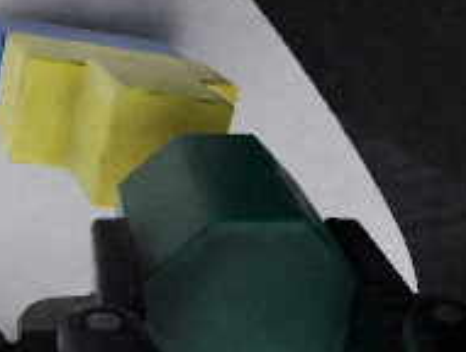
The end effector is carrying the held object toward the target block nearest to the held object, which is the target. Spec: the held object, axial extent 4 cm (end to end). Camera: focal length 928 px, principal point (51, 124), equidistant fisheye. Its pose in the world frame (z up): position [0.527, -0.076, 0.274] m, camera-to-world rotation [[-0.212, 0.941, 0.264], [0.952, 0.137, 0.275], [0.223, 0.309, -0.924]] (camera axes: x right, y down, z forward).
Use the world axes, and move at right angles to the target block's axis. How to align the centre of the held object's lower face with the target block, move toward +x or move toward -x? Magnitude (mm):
2.0 mm -x
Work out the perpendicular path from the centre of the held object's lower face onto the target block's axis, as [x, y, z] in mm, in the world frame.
[-2.0, 2.1, 0.0]
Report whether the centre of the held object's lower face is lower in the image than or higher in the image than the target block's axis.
lower
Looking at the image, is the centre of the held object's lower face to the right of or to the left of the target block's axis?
left
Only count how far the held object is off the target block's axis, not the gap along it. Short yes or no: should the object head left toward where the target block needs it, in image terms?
No
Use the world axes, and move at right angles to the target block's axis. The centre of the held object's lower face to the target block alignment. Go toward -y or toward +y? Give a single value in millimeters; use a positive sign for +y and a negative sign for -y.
2.1
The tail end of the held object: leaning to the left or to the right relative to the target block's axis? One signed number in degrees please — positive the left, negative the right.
12
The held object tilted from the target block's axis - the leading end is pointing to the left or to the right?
right
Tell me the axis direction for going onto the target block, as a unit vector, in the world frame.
[0.00, 0.00, -1.00]
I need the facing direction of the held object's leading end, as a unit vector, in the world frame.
[-0.06, 0.20, -0.98]
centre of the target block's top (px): (164, 156)
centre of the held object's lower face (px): (205, 219)
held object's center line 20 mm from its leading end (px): (223, 265)
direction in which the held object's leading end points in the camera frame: [-0.02, -0.33, 0.94]
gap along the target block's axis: 32.5 mm
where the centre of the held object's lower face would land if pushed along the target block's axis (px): (153, 163)
